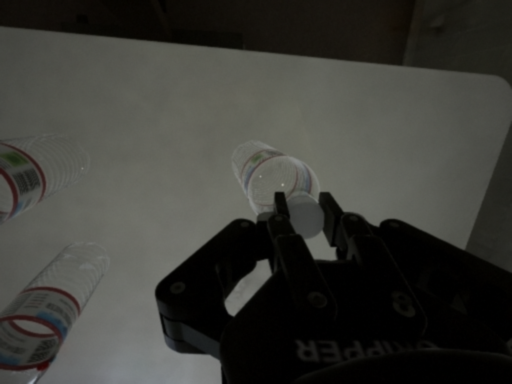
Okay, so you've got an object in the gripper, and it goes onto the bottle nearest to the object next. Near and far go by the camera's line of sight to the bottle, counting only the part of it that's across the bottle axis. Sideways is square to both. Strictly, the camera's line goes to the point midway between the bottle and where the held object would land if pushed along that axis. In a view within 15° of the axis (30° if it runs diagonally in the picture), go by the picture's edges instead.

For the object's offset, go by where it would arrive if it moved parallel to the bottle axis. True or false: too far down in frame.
True

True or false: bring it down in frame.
False

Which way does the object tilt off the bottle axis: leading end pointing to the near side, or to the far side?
far side

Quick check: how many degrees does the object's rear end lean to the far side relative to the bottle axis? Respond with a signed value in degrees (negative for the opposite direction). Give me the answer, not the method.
-11

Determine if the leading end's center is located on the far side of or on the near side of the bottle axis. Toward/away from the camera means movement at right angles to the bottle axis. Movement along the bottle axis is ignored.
near side

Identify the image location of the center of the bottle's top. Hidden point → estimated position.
(298, 206)

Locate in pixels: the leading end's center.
(300, 213)

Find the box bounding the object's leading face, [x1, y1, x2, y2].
[281, 195, 320, 231]

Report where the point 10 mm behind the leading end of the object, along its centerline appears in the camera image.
(303, 219)

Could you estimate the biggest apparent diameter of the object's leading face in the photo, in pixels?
39 px

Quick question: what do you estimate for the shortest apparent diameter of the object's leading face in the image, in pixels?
36 px

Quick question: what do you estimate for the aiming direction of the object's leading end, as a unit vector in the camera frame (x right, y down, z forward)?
[0.01, -0.29, 0.96]

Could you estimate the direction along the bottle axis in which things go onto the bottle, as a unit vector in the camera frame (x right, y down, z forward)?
[-0.22, -0.32, 0.92]

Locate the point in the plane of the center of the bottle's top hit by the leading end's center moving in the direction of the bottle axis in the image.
(294, 207)
